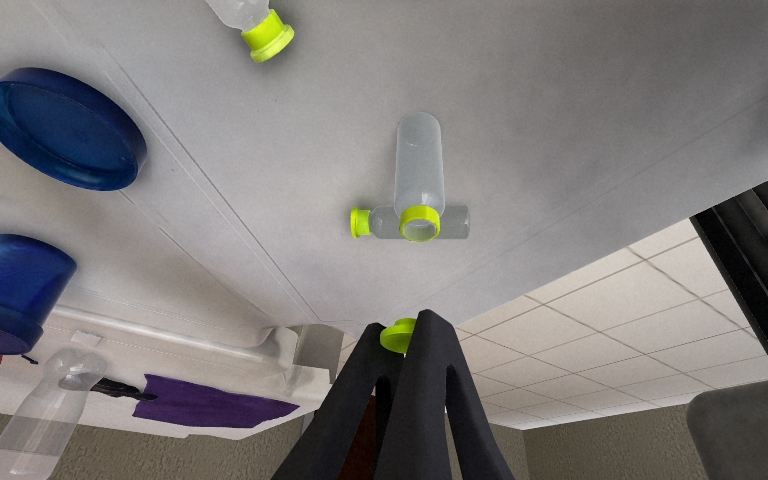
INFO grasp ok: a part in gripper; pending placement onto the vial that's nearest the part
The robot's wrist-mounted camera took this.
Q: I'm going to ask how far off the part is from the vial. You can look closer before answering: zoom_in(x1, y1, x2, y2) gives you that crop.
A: zoom_in(290, 180, 500, 390)
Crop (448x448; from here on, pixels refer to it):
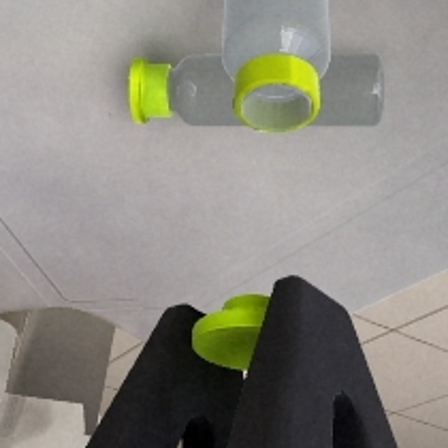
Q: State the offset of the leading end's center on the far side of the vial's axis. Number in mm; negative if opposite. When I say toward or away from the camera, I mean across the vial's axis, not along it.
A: +4.8
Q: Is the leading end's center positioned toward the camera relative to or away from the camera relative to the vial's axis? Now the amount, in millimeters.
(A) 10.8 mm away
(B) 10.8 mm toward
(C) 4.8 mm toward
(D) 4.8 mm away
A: D
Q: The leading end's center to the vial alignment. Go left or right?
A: Right
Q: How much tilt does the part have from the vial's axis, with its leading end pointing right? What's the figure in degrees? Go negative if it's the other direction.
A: +1
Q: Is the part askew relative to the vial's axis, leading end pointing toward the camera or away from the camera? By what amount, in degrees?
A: Toward, 1°
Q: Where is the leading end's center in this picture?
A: [256, 307]
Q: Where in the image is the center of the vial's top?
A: [276, 108]
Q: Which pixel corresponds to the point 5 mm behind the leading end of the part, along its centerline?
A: [254, 340]
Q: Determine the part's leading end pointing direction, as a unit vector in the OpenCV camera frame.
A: [0.08, -0.81, 0.59]
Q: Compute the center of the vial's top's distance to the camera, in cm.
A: 13.2 cm
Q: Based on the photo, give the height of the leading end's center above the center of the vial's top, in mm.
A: 33.2 mm
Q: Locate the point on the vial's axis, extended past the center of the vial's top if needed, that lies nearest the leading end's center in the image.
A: [275, 293]
